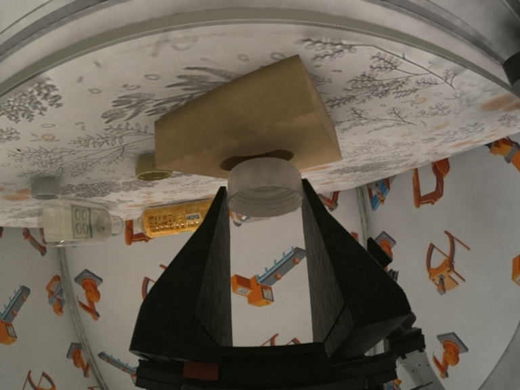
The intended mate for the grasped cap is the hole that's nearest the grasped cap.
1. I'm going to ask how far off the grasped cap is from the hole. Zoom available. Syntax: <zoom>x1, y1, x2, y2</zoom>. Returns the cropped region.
<zoom>190, 110, 350, 270</zoom>
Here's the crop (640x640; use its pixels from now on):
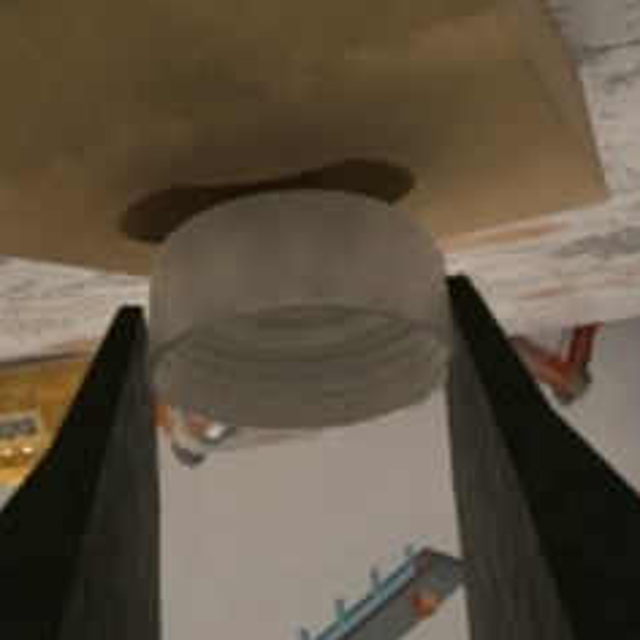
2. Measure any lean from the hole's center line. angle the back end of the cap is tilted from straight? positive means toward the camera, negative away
+19.7°
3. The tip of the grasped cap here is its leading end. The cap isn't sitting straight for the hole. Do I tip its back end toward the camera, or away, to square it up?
Away
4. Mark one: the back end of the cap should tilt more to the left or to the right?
right
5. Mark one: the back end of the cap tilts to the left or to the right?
left
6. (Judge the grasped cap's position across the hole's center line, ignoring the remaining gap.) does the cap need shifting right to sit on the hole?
no
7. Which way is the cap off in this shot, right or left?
It's off to the right.
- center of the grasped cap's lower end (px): (297, 267)
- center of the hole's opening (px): (266, 207)
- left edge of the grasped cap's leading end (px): (155, 279)
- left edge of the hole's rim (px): (119, 232)
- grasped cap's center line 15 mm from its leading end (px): (302, 368)
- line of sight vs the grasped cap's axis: 60.0°
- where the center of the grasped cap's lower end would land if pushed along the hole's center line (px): (287, 206)
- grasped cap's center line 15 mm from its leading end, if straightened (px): (314, 376)
